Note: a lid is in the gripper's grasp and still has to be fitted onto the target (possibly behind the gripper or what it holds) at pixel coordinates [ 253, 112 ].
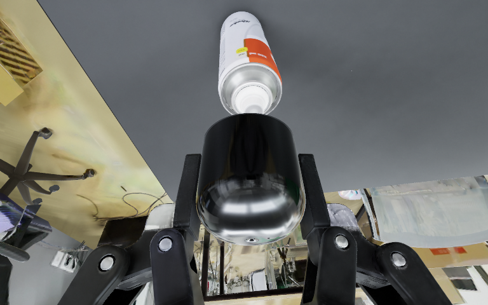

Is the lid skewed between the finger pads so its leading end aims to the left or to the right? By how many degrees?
0°
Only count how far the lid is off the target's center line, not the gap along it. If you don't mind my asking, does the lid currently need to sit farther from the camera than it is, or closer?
farther
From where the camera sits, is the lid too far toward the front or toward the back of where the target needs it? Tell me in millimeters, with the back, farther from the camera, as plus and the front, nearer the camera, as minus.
-4.2 mm
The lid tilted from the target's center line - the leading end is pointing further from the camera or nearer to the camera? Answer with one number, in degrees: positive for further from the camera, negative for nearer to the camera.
-6
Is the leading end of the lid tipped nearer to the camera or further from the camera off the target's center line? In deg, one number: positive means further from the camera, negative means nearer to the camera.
-6
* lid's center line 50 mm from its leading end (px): (251, 234)
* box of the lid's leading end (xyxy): [203, 112, 294, 170]
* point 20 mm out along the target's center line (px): (256, 130)
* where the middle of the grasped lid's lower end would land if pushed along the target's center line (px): (244, 109)
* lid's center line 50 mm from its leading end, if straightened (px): (257, 229)
